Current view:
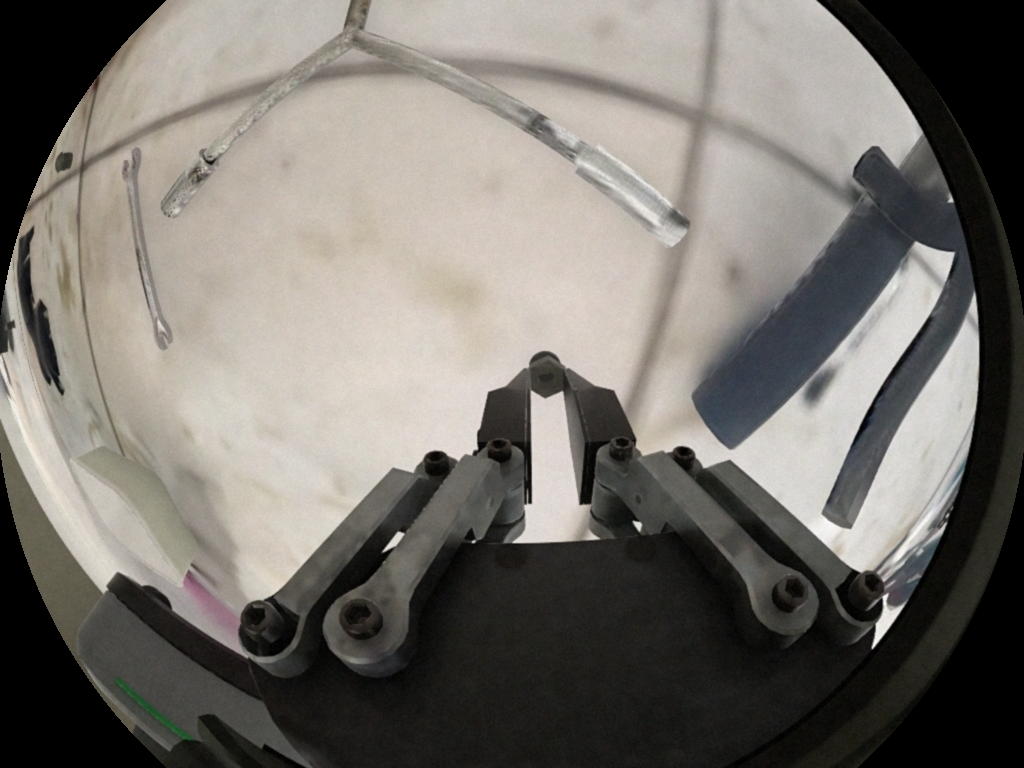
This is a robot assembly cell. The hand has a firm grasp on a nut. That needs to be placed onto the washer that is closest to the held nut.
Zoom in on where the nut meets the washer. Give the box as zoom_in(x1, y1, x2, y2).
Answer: zoom_in(490, 320, 590, 420)
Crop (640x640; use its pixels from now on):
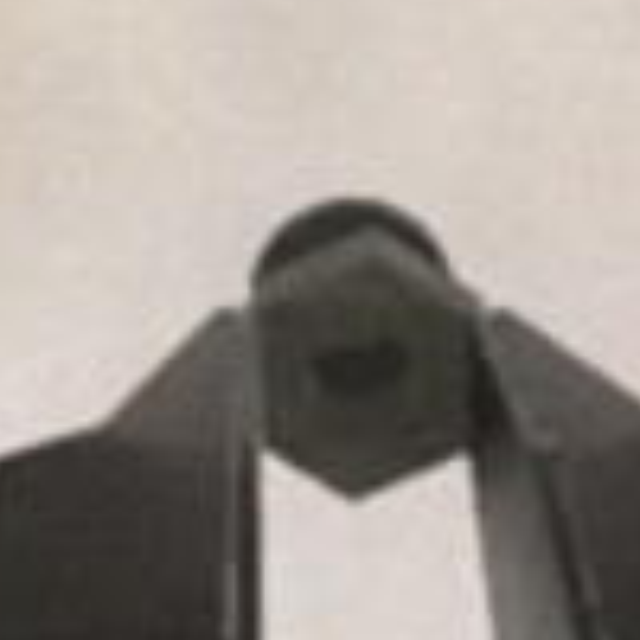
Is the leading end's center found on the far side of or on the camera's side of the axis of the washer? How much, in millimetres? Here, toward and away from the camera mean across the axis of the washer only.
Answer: far side, 1.5 mm
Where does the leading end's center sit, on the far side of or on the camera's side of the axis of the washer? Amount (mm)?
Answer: far side, 1.5 mm
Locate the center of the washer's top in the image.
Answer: (352, 311)
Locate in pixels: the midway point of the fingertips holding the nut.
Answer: (360, 343)
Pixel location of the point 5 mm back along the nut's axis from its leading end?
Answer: (364, 378)
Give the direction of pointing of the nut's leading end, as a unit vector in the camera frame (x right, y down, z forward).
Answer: [0.04, -0.43, 0.90]
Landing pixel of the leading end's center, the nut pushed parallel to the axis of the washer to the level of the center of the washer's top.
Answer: (359, 333)
